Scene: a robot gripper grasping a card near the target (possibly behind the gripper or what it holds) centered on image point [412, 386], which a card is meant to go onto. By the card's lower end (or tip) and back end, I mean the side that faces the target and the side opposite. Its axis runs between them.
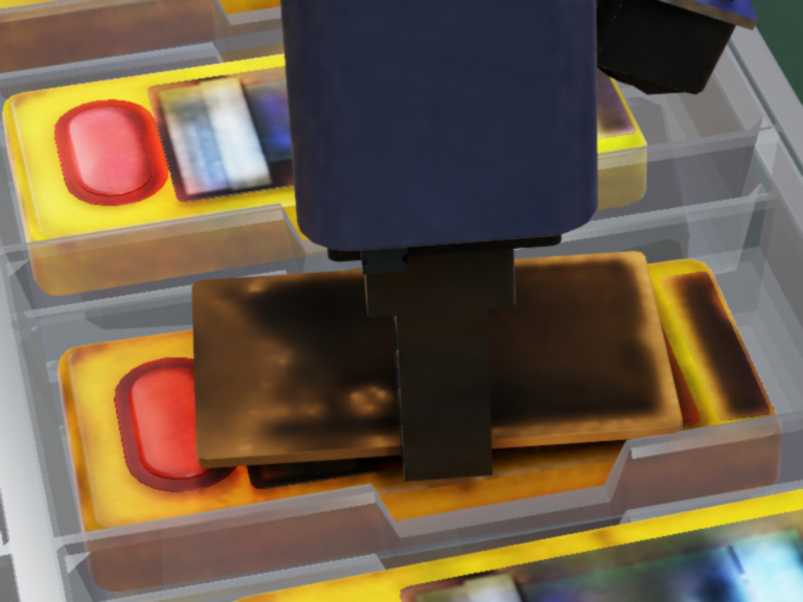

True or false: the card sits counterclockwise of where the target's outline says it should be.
False.

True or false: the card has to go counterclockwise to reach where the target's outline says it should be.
True.

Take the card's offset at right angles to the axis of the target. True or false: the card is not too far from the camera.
True

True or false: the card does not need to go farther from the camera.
False

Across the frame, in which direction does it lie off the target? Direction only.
right

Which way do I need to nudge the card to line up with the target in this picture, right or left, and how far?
Left, 3.4 mm

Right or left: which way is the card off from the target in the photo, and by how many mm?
Right, 3.4 mm
